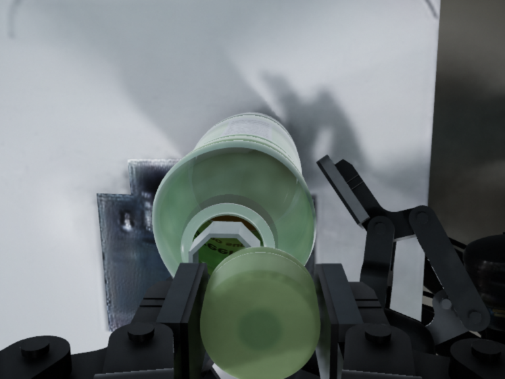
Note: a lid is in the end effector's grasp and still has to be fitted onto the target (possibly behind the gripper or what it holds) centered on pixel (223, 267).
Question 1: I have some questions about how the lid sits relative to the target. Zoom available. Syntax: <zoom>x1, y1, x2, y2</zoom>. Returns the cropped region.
<zoom>180, 139, 420, 379</zoom>
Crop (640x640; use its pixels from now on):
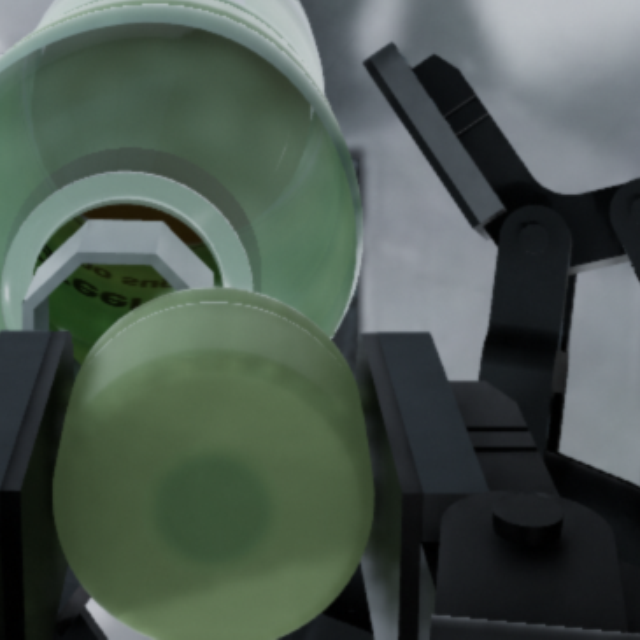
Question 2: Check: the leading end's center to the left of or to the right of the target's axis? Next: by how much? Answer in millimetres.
11.8 mm right
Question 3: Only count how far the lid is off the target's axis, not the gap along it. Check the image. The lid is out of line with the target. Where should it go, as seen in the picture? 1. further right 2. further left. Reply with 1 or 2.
2
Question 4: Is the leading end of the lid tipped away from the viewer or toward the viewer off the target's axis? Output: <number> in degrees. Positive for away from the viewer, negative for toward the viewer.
-0.7
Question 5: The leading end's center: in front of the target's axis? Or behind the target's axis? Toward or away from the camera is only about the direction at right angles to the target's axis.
In front
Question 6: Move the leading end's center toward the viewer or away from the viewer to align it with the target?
Away
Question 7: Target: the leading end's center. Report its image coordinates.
(215, 428)
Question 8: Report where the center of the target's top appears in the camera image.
(116, 343)
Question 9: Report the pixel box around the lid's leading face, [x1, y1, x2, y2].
[68, 287, 362, 563]
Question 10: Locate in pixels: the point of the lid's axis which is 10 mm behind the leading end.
(213, 471)
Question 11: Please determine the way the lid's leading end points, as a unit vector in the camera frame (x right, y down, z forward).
[0.03, -0.22, 0.98]
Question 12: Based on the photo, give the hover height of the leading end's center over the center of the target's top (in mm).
31.2
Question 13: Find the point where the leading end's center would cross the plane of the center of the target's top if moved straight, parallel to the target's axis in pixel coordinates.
(220, 326)
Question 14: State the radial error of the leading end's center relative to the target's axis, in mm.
12.5
